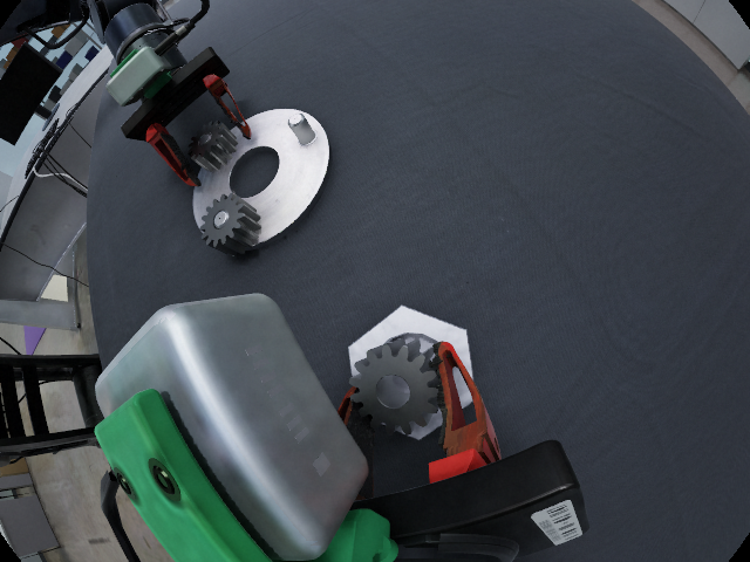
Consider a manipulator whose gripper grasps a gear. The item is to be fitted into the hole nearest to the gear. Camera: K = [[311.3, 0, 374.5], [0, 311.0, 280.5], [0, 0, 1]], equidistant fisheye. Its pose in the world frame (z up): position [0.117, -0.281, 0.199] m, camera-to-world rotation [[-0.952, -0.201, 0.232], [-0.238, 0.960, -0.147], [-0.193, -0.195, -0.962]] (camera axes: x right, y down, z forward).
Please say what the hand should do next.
Tilt the gear's tail end 9° right and 7° toward the top of the picture, pivoting on its leading end. Move the gear 0.16 cm right and 0.20 cm toward the top of the picture. Then push it straight in.
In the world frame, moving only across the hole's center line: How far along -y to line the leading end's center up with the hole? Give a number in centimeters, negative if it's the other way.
0.24
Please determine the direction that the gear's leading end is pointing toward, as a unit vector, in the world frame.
[-0.13, -0.15, -0.98]
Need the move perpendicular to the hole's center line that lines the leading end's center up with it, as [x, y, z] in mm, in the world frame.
[-1.1, -2.4, 0.0]
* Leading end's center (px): (407, 378)
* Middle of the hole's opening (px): (411, 374)
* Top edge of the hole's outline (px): (410, 332)
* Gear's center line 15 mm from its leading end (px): (399, 386)
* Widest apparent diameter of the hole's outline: 83 px
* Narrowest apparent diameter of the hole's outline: 81 px
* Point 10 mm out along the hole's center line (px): (409, 376)
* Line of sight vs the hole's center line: 7°
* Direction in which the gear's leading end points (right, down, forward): [0.34, 0.07, 0.94]
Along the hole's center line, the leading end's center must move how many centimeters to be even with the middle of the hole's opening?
Hard to tell from nearly end-on: about 0.00 to 1.40 cm. A side view would help.
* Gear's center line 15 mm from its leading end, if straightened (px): (404, 382)
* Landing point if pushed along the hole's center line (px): (407, 377)
